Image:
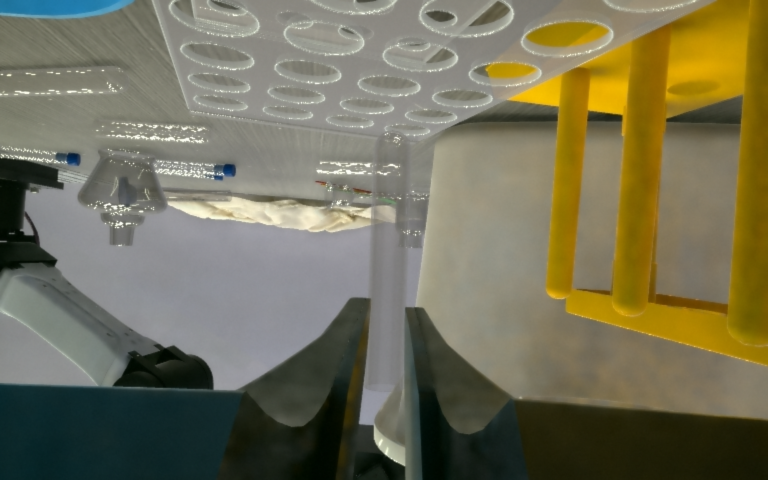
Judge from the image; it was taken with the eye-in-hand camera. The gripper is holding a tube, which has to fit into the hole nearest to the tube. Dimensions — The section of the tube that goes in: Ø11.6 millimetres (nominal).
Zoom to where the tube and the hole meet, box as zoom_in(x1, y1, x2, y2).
zoom_in(340, 70, 500, 230)
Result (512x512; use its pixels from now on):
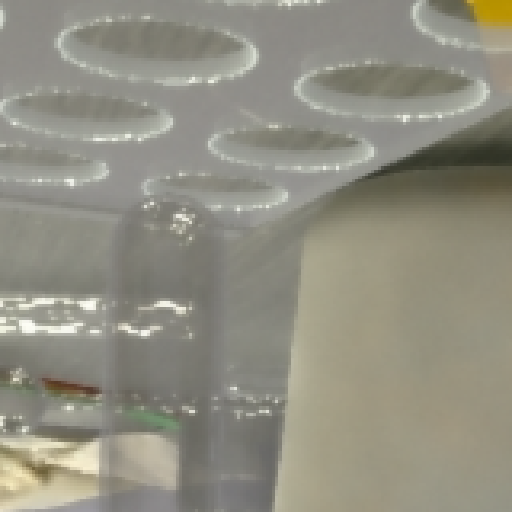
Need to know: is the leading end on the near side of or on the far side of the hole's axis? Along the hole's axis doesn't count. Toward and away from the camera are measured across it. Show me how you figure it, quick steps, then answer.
Leading end at [170, 196], hole at [215, 193]
Gap along the axis ≈ 1.0 mm
Pushed straight in, it lands at [171, 185]
Its miss has a component of 4.9 px to the near side
Scale that way ≈ 2.39 px/mm
Offset = 4.9 / 2.39 = 2.1 mm
=> Near side
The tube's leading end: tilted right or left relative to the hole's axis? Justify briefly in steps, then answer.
Leading end at [170, 196]
20 mm back along its center line: [163, 398]
If it were straight, that would be at [156, 400]
The difference has a component of 6.3 px right
At about 10.32 px/mm, that's 6.3 / 10.32 = 0.6 mm
Its back end leans asin(0.6 / 20) = 2° that way, so its leading end points left
=> Left
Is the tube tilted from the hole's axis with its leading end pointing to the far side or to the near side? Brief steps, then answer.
If it were straight, the tube would be seen about 77° from end-on
It's seen about 72° from end-on
Its back end leans 77 - 72 = 5° to the near side, so its leading end points to the far side
=> Far side
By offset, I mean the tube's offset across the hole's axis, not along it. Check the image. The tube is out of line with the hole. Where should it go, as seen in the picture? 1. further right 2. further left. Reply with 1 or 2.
1
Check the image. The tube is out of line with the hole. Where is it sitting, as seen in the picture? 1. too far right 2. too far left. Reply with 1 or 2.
2
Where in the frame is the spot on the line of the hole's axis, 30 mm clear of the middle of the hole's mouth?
[194, 496]
